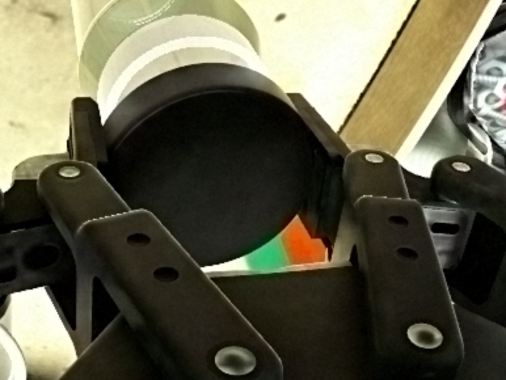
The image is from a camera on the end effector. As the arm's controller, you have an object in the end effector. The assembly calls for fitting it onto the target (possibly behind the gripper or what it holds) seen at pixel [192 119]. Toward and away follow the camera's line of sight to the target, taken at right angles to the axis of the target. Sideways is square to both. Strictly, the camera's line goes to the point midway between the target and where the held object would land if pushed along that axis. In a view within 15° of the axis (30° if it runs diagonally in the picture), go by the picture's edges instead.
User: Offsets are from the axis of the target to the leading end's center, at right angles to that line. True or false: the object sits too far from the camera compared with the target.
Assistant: True
